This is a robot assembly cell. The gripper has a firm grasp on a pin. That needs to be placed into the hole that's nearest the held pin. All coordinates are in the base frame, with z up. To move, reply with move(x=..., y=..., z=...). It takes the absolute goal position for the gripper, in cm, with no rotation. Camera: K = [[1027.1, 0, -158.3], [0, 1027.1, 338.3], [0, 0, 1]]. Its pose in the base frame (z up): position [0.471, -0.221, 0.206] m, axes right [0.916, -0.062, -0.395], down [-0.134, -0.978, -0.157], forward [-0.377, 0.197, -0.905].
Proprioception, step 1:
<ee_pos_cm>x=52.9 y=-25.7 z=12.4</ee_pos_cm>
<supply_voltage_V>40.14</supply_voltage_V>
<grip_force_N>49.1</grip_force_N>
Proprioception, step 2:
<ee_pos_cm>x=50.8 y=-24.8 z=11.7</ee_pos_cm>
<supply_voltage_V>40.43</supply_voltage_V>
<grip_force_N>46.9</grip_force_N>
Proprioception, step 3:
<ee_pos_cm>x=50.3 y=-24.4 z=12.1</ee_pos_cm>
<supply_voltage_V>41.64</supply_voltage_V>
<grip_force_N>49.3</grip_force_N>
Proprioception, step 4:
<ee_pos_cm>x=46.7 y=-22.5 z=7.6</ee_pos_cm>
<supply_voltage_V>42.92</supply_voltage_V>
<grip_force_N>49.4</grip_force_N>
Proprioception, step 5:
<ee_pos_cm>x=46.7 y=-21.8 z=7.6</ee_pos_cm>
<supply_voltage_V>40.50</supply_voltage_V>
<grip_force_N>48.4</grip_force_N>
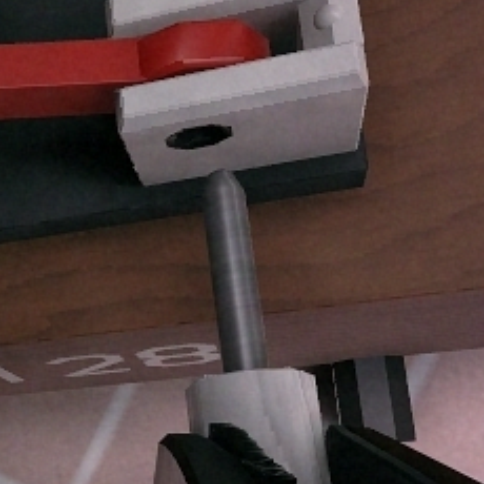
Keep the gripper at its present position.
move(x=46.7, y=-21.8, z=7.6)
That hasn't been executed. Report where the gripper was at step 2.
x=50.8 y=-24.8 z=11.7
